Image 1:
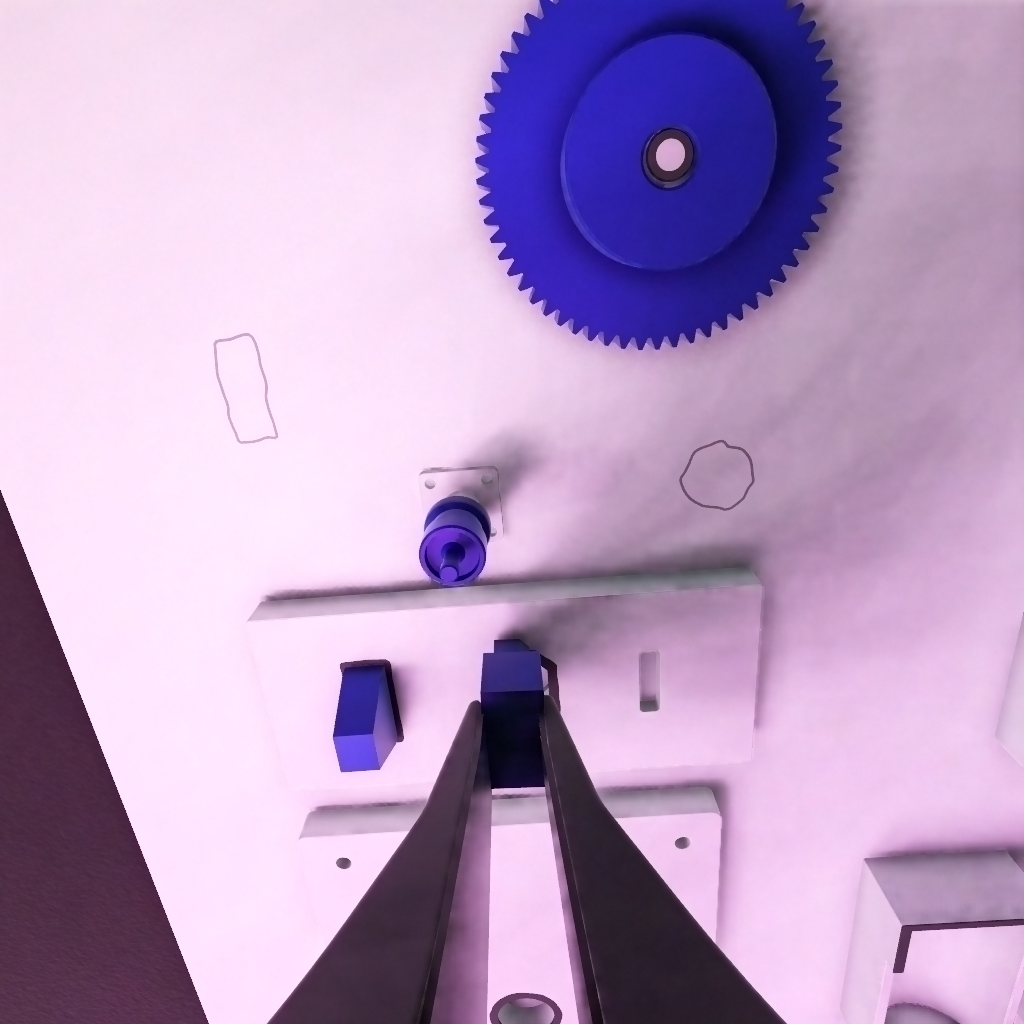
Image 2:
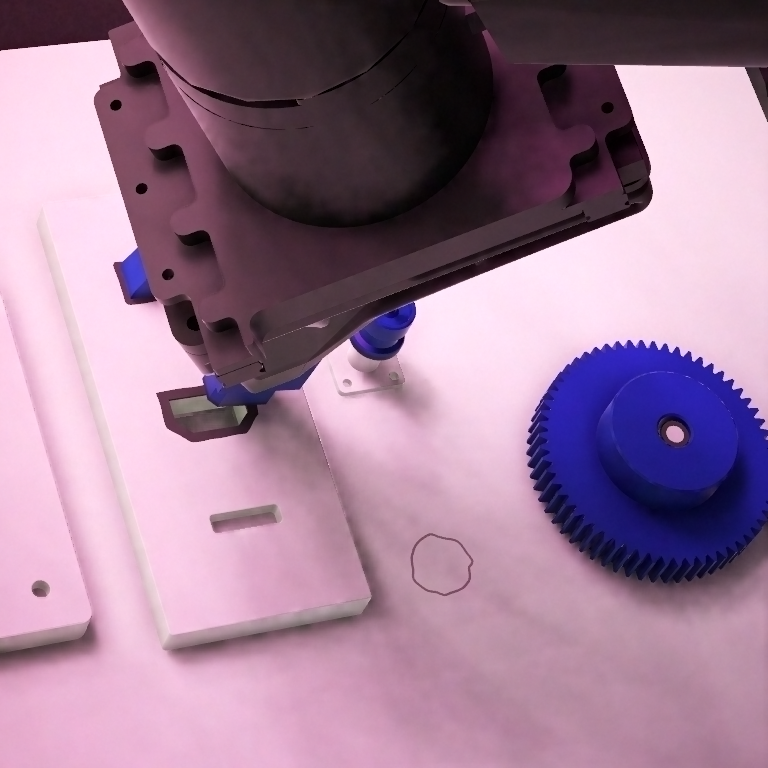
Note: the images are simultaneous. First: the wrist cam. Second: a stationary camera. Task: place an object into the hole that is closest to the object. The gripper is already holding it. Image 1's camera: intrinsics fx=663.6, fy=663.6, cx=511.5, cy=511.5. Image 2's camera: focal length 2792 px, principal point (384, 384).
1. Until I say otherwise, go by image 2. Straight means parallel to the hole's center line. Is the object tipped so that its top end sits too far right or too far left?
right
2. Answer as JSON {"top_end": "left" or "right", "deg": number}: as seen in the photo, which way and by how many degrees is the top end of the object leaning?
{"top_end": "right", "deg": 6}
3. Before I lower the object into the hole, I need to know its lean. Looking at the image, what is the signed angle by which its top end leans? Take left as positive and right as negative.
-6°
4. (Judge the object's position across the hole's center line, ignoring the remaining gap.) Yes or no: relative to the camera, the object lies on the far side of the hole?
Yes
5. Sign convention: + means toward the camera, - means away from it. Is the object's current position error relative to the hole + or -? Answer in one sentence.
The error is -.
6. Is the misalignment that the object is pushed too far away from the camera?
Yes
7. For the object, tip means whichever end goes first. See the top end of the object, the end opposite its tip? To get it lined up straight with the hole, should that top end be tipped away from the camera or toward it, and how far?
Toward the camera, 3 degrees.
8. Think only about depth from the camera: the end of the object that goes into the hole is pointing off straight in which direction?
Toward the camera
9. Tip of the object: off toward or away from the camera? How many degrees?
Toward, 3°
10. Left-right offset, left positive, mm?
-3.8 mm
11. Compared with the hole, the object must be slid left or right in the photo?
Left
